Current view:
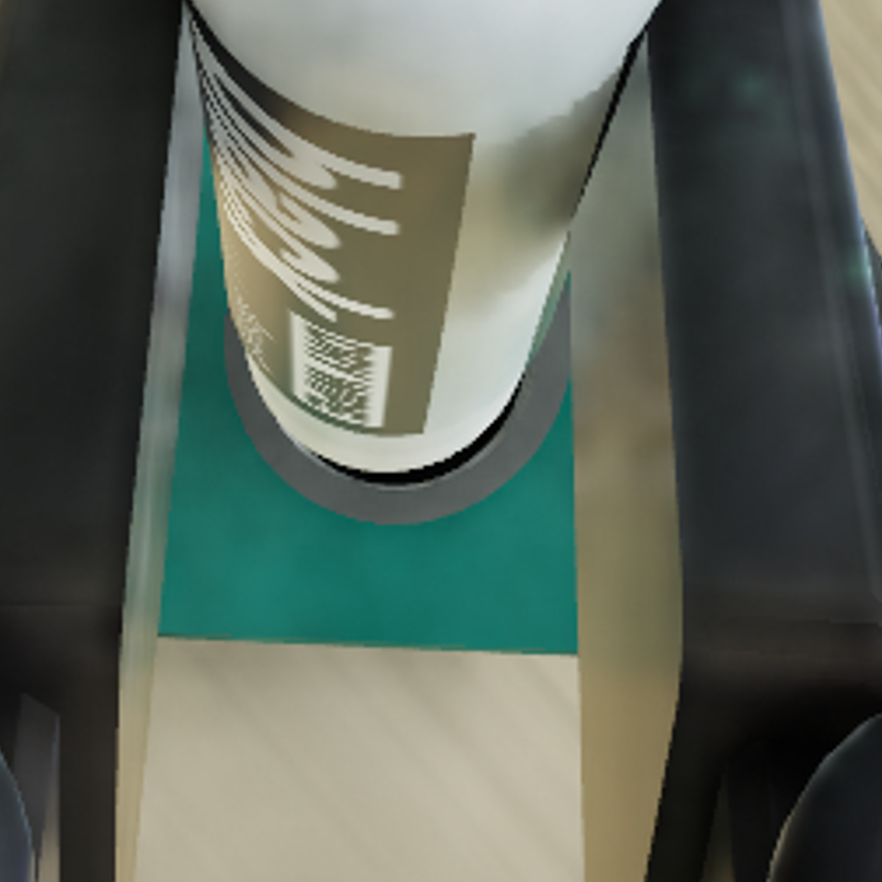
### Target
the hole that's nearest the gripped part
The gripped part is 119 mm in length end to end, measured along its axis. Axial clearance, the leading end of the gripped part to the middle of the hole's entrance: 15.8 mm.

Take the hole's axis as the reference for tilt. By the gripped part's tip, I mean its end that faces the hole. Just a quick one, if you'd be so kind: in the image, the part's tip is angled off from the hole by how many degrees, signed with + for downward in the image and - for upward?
+7°
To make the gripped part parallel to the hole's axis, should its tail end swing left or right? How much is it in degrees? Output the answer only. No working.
Left, 1°
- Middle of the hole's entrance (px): [399, 333]
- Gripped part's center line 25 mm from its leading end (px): [395, 236]
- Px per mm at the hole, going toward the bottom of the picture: 15.0
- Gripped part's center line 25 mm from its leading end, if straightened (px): [387, 293]
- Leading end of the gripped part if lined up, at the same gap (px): [400, 321]
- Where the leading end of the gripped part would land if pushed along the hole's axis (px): [386, 330]
